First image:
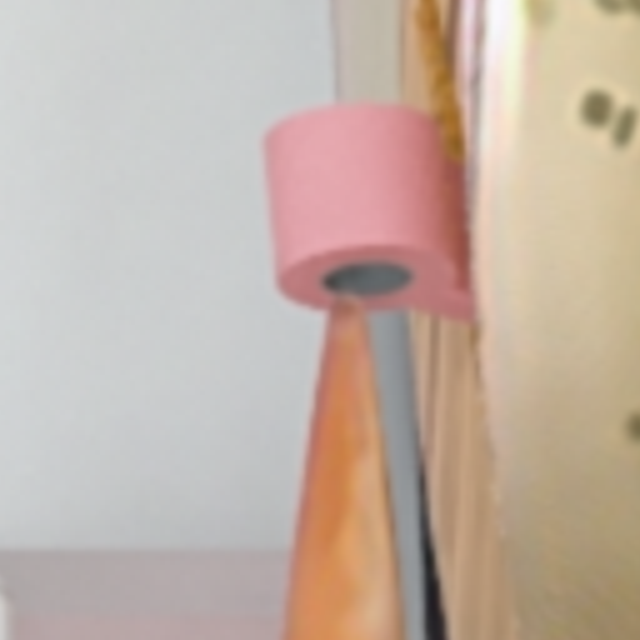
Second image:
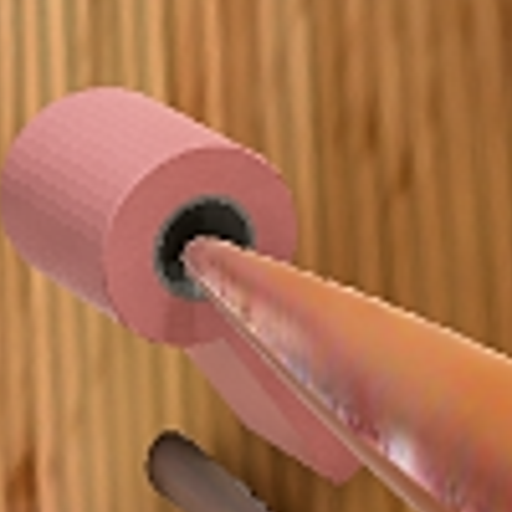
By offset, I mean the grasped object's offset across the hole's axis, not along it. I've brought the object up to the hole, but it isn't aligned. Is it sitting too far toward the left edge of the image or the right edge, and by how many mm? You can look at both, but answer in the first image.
The left edge, 4 mm
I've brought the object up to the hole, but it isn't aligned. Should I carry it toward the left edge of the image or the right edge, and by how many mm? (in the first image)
The right edge, 4 mm
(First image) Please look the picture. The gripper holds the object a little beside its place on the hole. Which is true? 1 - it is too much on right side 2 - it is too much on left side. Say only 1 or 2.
2
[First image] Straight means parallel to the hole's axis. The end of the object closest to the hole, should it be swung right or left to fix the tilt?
It should be swung left.
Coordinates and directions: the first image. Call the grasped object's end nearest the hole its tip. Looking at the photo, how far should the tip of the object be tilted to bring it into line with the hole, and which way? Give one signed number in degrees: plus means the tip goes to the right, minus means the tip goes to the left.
-7°
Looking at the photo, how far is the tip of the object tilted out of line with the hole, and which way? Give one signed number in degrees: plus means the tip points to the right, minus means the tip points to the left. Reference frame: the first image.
7°
